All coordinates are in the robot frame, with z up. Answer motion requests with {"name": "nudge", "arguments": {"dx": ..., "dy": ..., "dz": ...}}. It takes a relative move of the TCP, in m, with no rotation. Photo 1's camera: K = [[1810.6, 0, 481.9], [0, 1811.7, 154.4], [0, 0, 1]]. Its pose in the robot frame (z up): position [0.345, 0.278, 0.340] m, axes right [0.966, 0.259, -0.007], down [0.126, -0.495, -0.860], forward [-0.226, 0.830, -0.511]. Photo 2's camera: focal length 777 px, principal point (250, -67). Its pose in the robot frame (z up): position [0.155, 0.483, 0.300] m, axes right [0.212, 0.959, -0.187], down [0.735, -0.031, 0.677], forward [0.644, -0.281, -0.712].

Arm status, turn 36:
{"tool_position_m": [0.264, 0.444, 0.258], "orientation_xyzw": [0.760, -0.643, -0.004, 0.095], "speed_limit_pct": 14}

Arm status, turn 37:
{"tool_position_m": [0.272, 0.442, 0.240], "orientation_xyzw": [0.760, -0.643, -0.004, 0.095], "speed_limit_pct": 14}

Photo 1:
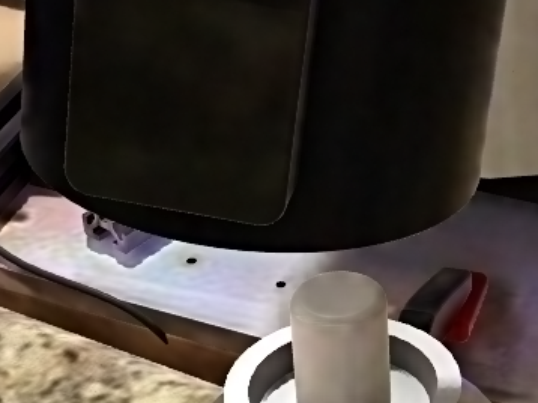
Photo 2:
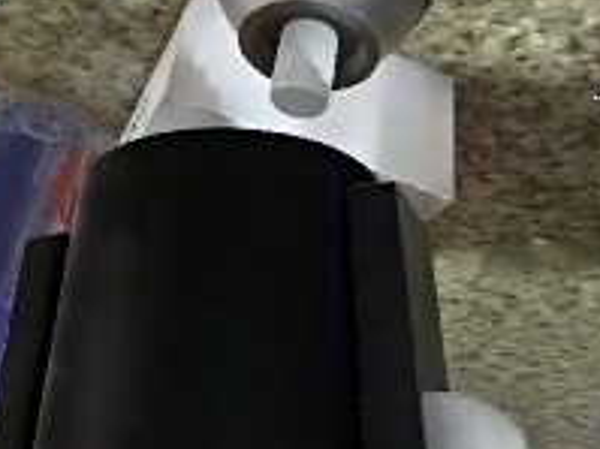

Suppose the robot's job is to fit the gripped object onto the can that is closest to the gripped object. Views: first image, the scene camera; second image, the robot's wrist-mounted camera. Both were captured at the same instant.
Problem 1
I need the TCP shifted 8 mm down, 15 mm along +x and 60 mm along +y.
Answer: {"name": "nudge", "arguments": {"dx": 0.015, "dy": 0.060, "dz": -0.008}}
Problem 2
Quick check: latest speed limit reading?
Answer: 14%
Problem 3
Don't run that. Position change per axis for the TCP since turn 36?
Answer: [0.008, -0.002, -0.018]
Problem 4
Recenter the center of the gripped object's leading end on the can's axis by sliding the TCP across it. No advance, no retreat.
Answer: {"name": "nudge", "arguments": {"dx": 0.006, "dy": 0.007, "dz": 0.000}}
